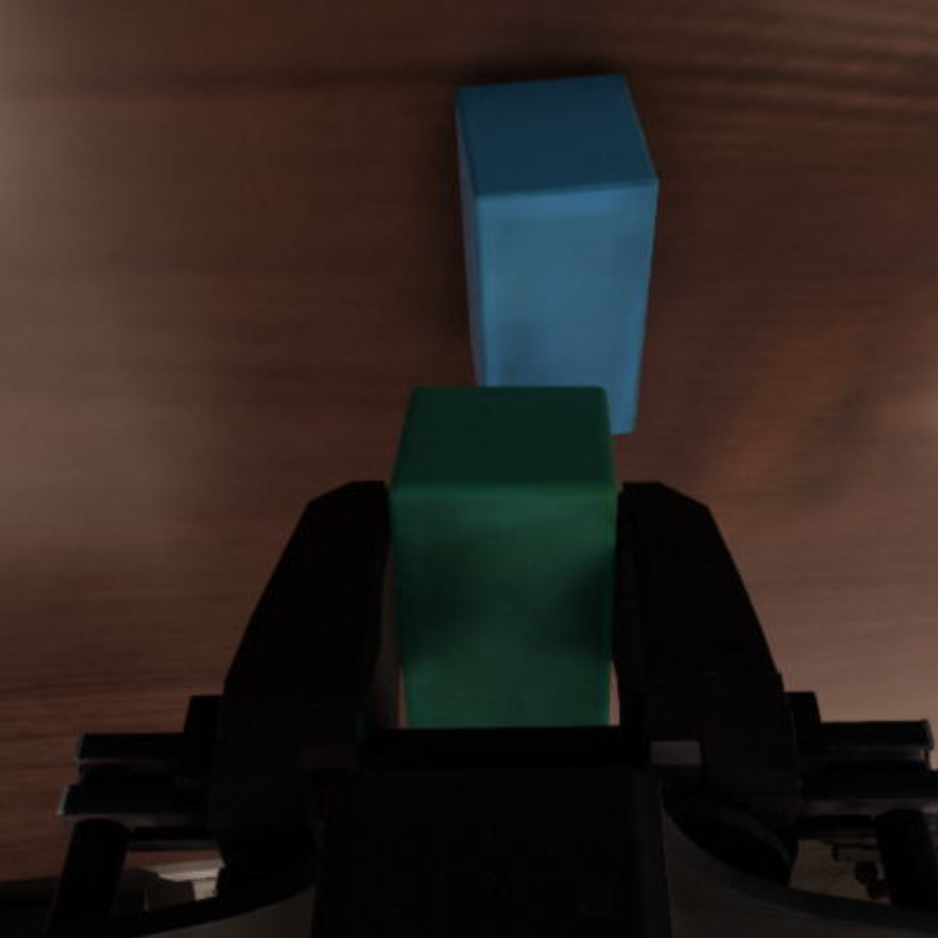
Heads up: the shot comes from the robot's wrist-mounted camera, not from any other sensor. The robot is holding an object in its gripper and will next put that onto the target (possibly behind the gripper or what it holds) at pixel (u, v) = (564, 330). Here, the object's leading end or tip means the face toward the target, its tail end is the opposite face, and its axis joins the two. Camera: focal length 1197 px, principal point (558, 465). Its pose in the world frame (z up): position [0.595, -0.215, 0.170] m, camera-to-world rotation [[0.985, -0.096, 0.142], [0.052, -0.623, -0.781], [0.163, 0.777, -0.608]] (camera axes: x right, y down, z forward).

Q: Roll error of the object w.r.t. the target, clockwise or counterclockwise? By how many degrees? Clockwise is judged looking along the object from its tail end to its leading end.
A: 1 degree clockwise
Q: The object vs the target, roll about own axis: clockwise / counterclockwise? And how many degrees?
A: 1 degree clockwise
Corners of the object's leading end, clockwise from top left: (409, 382), (608, 382), (598, 697), (429, 698)
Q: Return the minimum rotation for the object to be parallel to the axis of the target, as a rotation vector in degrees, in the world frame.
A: [21, 9, 0]
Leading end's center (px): (511, 553)
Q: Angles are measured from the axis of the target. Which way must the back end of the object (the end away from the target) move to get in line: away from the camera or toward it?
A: Away from the camera
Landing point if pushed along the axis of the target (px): (484, 391)
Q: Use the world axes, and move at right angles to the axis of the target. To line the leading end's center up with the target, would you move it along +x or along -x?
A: +x
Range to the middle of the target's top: 20.4 cm
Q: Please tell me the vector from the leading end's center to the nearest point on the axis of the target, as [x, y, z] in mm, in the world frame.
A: [13.7, 13.5, 0.0]
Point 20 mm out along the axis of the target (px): (585, 419)
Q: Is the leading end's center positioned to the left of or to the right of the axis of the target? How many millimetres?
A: 15.7 mm left
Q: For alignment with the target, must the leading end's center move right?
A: Yes
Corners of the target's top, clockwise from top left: (471, 197), (663, 179), (636, 434), (485, 452)
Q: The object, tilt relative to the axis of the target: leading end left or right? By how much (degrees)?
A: 6 degrees right
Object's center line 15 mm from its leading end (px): (509, 611)
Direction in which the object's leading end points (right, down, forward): [-0.01, -0.51, 0.86]
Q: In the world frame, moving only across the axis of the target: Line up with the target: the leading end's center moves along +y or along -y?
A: +y
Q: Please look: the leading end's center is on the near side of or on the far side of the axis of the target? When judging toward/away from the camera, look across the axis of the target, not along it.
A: Far side
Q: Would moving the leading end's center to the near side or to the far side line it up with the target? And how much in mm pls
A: 11.1 mm to the near side
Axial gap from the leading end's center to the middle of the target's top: 34.8 mm
